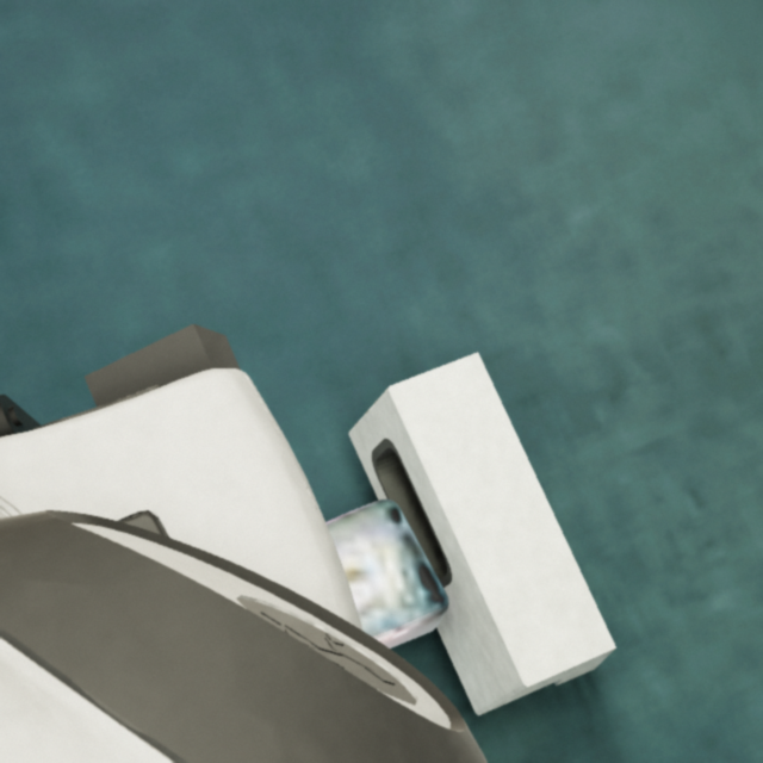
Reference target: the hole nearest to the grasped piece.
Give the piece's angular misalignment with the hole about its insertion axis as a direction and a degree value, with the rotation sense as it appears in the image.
anticlockwise 11 deg

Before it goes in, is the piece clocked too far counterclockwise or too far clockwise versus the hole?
counterclockwise

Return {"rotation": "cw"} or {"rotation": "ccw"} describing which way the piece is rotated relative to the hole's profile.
{"rotation": "ccw"}

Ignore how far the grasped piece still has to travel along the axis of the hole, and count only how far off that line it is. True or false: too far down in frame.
True

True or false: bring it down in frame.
False

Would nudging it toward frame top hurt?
No

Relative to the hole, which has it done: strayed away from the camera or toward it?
away
